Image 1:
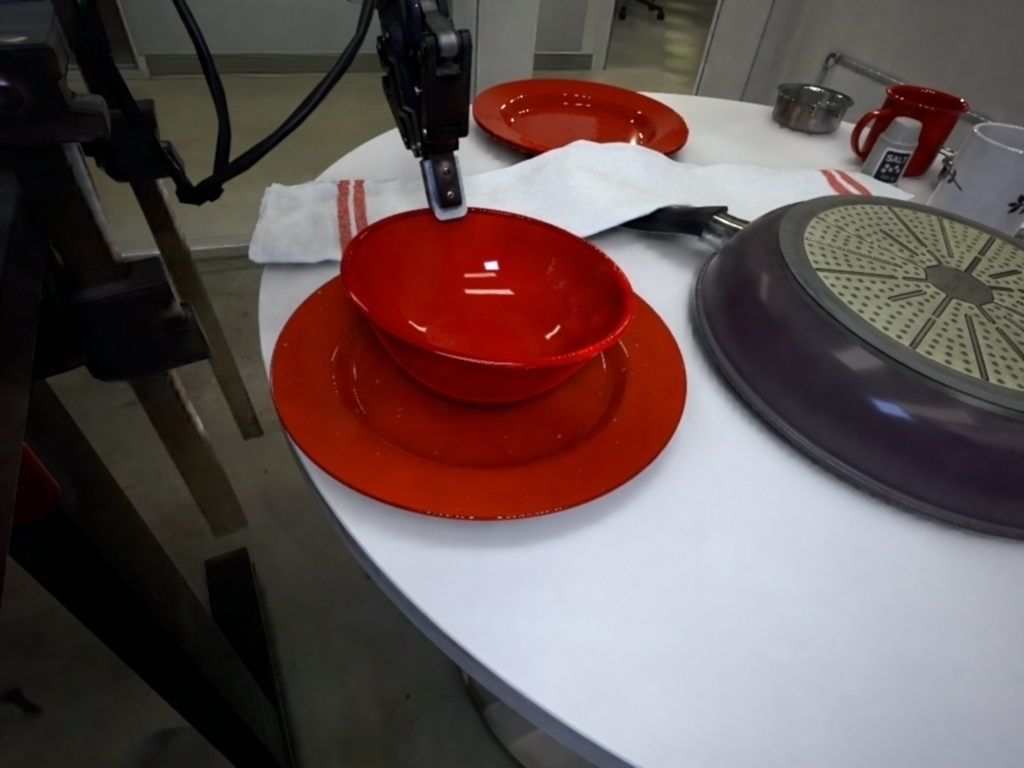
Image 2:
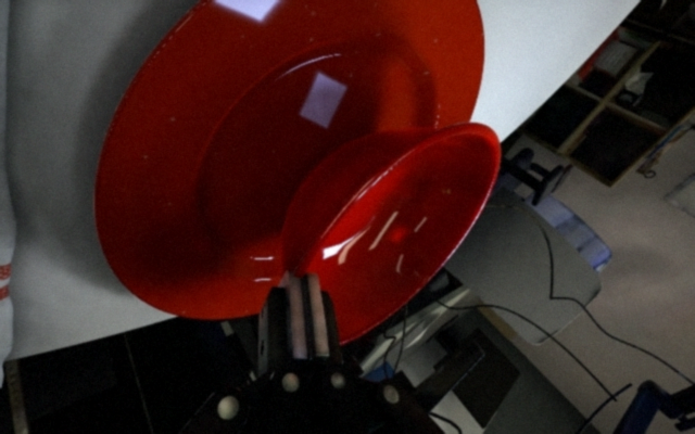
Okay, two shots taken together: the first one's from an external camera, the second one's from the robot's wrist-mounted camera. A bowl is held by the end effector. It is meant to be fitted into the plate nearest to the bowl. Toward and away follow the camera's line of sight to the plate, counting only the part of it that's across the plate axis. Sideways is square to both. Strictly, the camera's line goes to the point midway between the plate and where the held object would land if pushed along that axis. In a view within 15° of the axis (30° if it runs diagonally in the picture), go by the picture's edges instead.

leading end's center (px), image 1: x=479, y=349
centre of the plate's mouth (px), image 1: x=482, y=345
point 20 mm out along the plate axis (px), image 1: x=483, y=320
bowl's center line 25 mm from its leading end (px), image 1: x=485, y=316
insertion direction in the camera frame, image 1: [-0.08, 0.72, 0.69]
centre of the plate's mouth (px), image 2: x=337, y=193
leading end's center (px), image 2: x=347, y=202
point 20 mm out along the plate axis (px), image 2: x=355, y=212
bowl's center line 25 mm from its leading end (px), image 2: x=371, y=224
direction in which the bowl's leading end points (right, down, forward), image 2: [-0.61, -0.59, 0.53]
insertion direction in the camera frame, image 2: [-0.58, -0.66, 0.47]
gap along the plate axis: 4.9 mm
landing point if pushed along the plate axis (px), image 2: x=343, y=198
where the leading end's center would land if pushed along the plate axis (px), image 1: x=479, y=355

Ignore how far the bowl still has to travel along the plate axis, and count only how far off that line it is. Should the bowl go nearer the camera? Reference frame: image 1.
No

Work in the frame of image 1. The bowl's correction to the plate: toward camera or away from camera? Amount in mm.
Away from camera, 9.8 mm.

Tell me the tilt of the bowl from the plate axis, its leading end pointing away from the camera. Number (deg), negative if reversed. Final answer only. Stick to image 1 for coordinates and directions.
-3

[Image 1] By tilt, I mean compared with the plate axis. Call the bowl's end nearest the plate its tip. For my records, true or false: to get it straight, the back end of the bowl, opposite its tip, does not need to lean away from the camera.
True

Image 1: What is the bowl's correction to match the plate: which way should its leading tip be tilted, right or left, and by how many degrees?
Right, 5 degrees

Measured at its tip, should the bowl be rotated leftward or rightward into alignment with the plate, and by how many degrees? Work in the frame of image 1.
Rightward, 5°

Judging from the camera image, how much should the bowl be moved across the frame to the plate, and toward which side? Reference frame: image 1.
1.5 mm toward the right
